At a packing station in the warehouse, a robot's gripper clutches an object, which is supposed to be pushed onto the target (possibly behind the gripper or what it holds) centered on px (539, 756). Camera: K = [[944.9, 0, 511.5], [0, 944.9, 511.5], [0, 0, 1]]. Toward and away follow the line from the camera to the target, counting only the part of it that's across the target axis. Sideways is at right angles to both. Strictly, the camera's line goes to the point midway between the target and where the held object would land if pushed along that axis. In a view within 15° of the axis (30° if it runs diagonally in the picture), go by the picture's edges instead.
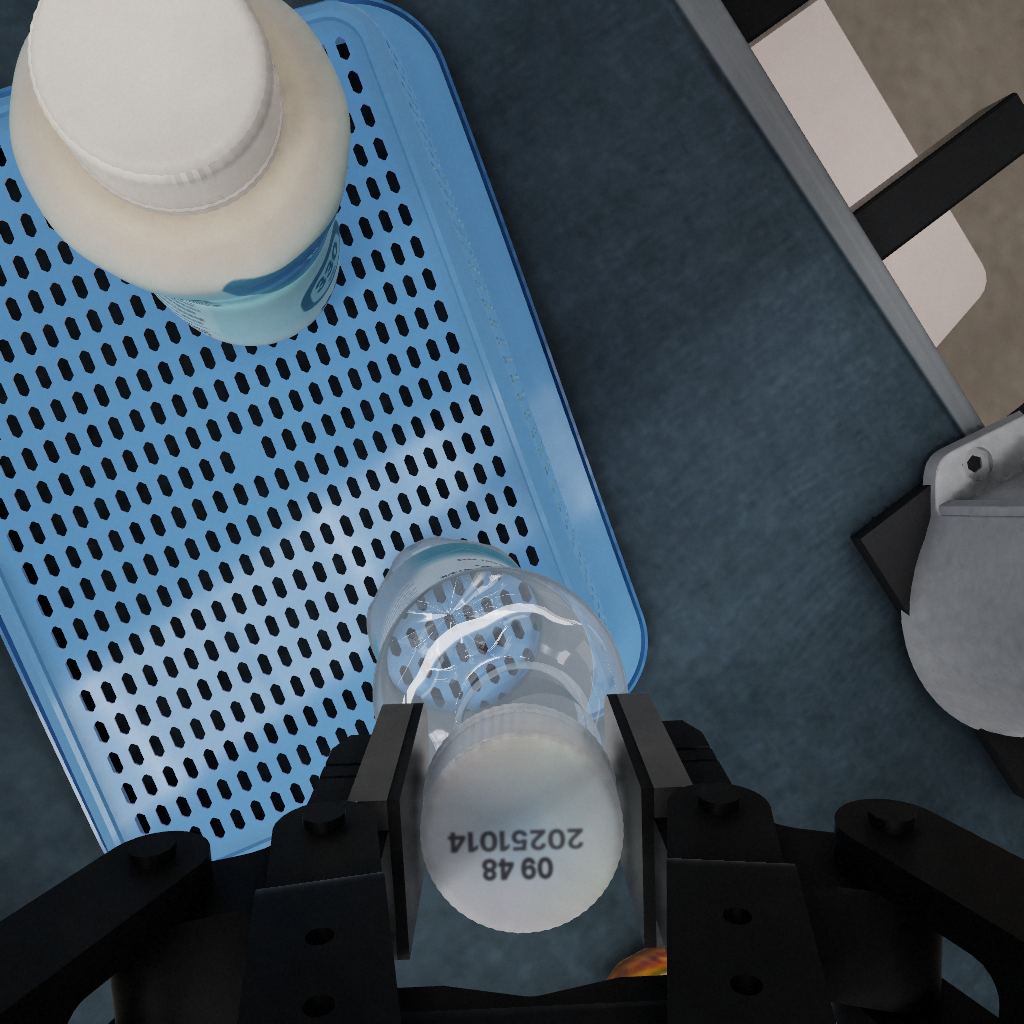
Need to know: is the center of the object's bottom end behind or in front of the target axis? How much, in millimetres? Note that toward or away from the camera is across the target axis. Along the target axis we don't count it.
in front, 9.0 mm

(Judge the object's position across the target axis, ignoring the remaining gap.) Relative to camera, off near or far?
Near

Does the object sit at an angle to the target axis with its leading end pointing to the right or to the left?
right

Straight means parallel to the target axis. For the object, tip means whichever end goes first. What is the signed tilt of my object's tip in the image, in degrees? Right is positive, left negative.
8°

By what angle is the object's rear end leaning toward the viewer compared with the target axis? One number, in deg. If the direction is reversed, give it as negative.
6

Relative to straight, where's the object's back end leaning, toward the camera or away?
It's leaning toward the camera.
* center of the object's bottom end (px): (520, 799)
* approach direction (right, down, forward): [-0.18, -0.07, 0.98]
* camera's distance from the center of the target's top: 18.8 cm
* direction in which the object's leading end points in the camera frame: [0.00, -0.04, 1.00]
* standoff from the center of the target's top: 33.2 mm
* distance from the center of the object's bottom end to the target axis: 11.1 mm
